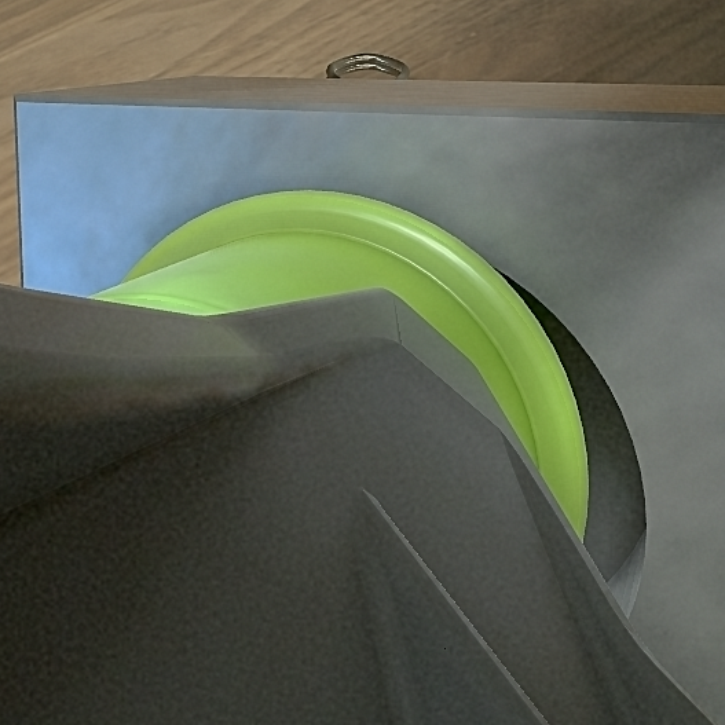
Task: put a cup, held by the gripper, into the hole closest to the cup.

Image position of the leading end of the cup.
(315, 456)
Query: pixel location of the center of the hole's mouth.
(361, 493)
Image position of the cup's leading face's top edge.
(325, 190)
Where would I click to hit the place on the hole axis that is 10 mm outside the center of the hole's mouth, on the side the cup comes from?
(324, 537)
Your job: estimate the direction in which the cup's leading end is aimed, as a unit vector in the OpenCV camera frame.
[0.37, -0.06, 0.93]
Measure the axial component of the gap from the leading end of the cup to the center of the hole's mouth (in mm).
2
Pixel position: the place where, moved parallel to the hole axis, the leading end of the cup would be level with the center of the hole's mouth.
(324, 447)
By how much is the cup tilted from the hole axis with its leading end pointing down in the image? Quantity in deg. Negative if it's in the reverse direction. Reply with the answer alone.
5.1
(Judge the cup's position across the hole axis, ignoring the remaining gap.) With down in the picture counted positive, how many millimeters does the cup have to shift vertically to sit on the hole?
4 mm
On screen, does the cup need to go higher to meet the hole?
No
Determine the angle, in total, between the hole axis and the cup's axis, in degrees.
5.1
